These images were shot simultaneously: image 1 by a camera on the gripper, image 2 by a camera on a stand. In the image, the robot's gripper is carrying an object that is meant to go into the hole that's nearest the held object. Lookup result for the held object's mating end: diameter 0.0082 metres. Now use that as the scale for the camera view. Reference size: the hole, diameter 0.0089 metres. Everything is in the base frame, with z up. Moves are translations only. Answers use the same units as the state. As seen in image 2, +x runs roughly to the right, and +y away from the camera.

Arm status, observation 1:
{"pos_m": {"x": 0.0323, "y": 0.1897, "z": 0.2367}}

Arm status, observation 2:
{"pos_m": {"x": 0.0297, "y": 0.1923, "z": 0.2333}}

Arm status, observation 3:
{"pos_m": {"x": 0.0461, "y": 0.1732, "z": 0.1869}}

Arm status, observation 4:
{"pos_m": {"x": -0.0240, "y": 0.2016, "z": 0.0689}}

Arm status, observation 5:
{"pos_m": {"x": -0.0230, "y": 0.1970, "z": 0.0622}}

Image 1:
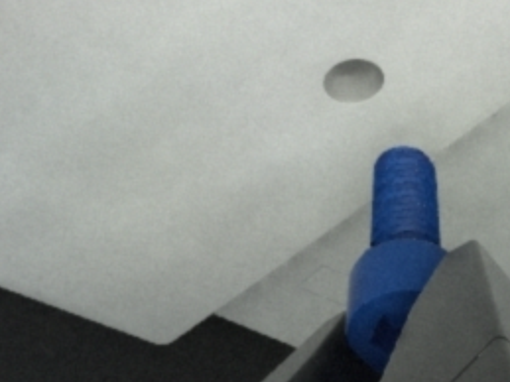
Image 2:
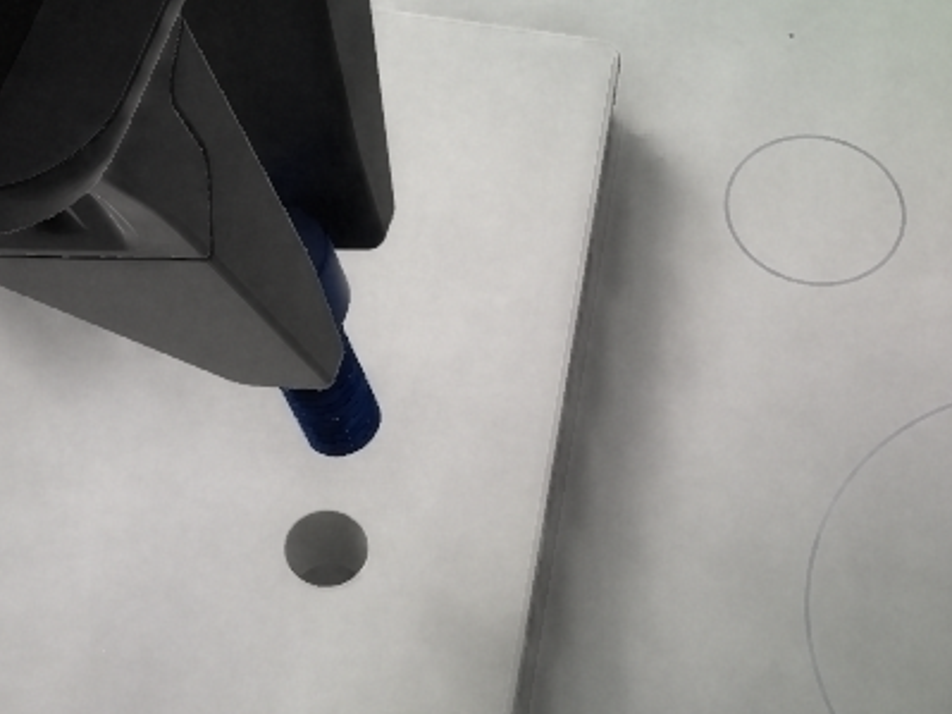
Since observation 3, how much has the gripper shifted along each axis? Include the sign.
{"x": -0.0691, "y": 0.0238, "z": -0.1247}

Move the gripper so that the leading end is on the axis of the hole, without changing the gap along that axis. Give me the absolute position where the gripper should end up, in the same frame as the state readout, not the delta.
{"x": -0.0249, "y": 0.1923, "z": 0.0622}

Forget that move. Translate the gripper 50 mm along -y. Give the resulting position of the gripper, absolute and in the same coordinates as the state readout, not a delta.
{"x": -0.0230, "y": 0.1470, "z": 0.0622}
